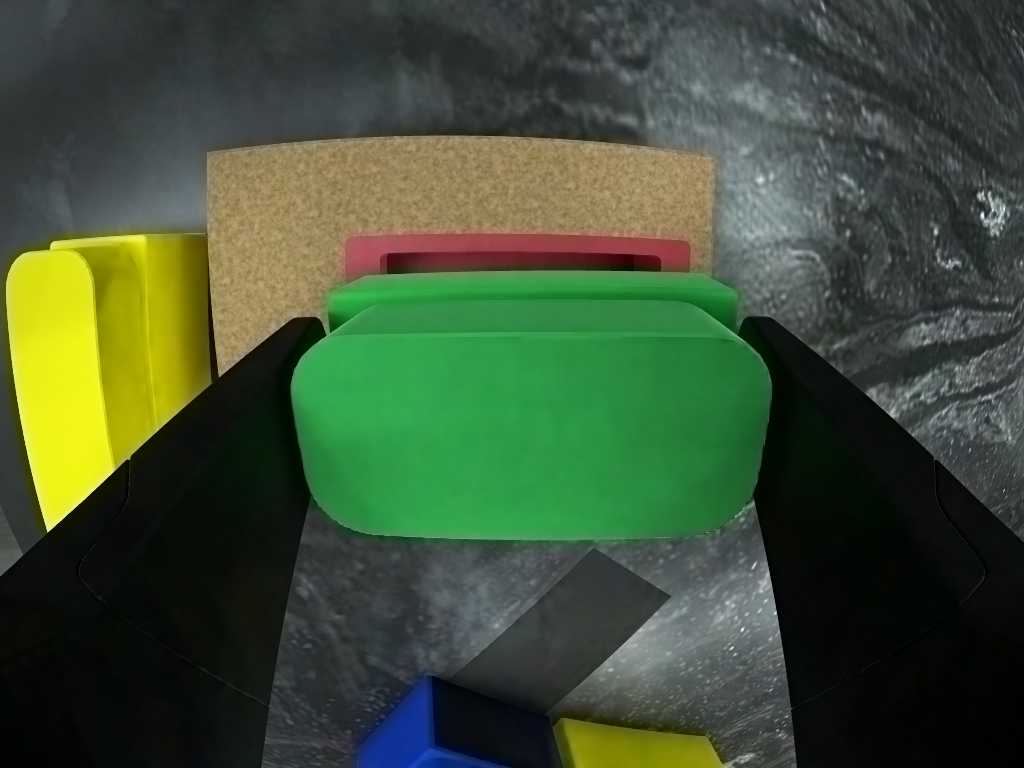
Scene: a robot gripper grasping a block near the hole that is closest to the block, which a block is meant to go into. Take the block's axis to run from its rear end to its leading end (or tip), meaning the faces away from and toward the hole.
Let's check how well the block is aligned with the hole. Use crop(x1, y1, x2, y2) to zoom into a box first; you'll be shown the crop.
crop(170, 0, 790, 620)
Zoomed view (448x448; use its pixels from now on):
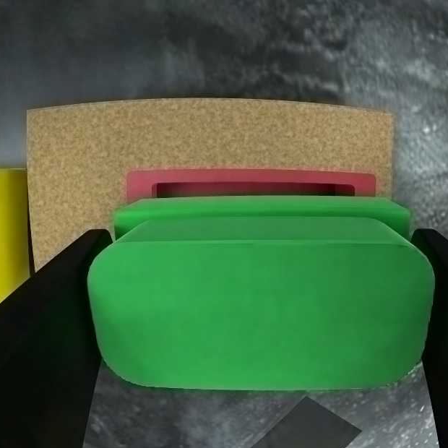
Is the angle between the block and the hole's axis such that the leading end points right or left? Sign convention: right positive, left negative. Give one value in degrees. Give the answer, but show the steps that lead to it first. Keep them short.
Leading end at (262, 256)
30 mm back along its center line: (261, 303)
If it were straight, that would be at (292, 292)
The difference has a component of 30.4 px left
At about 5.31 px/mm, that's 30.4 / 5.31 = 5.7 mm
Its rear end leans asin(5.7 / 30) = 11° that way, so its leading end points right
Final answer: 11
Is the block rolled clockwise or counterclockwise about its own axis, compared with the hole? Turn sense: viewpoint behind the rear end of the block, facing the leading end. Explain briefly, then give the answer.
Across its leading end, its midline runs from (143, 257) to (382, 256)
Matched to the hole, that would run from (142, 254) to (382, 260)
So it's rolled about 2° counterclockwise
Final answer: counterclockwise
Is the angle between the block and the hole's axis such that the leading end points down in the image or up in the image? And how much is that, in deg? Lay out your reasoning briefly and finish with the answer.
Leading end at (262, 256)
30 mm back along its center line: (261, 303)
If it were straight, that would be at (292, 292)
The difference has a component of 10.8 px down in the image
At about 5.15 px/mm, that's 10.8 / 5.15 = 2.1 mm
Its rear end leans asin(2.1 / 30) = 4° that way, so its leading end points up in the image
Final answer: up, 4°
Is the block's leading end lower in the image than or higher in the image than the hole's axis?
lower
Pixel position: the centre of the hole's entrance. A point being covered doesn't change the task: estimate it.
(257, 234)
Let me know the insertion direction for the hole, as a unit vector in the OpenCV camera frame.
[-0.14, -0.27, 0.95]
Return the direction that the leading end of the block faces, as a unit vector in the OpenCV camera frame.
[0.05, -0.34, 0.94]
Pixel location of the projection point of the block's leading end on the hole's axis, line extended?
(272, 248)
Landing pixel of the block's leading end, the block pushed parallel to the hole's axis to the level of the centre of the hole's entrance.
(249, 240)
